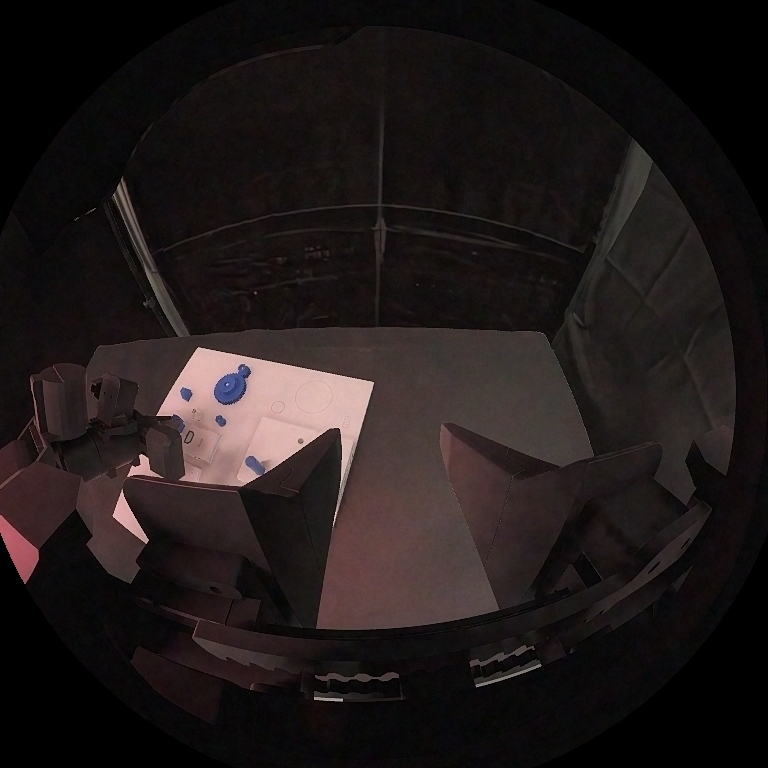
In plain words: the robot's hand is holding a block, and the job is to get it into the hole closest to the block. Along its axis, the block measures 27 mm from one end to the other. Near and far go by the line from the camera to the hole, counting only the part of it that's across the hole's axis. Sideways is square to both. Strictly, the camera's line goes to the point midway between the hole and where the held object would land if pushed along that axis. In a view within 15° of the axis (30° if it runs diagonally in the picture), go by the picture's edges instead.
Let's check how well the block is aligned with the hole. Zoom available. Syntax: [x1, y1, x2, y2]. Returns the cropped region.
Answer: [140, 380, 240, 480]
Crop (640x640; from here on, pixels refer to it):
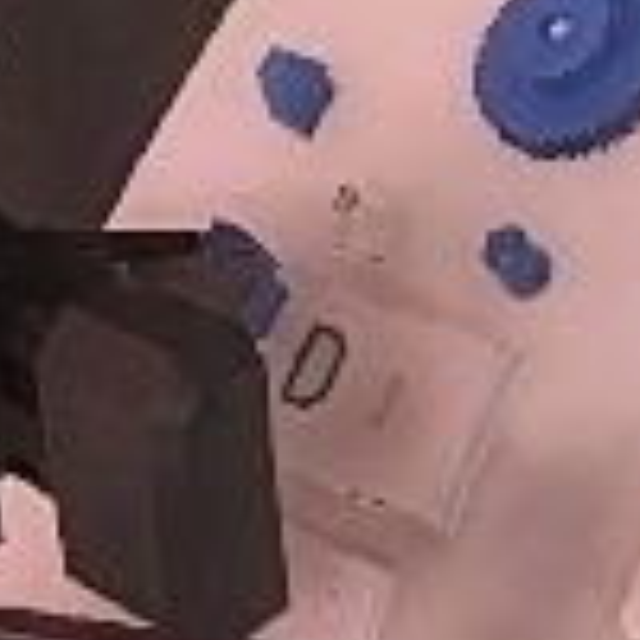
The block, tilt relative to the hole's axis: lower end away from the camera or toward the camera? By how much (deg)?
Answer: Hard to tell from this view: somewhere between 9.0° toward and 27.0° away. I'd look again from closer, or from another side.
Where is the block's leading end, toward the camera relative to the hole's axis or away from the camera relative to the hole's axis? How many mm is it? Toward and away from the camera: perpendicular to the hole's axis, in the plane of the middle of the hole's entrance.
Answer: Unclear from this view: probably between 9 mm toward and 1 mm away. A closer look or another angle would help.
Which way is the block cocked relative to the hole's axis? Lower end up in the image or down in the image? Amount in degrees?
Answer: Hard to tell from this view: probably between 16.0° up and 20.0° down. A closer look or another angle would help.
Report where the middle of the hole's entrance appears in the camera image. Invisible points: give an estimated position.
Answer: (316, 367)
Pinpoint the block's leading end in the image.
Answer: (266, 313)
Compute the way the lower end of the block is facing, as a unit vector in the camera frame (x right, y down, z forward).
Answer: [-0.03, 0.58, 0.81]
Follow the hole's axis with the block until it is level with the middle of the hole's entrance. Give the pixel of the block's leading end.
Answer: (333, 370)
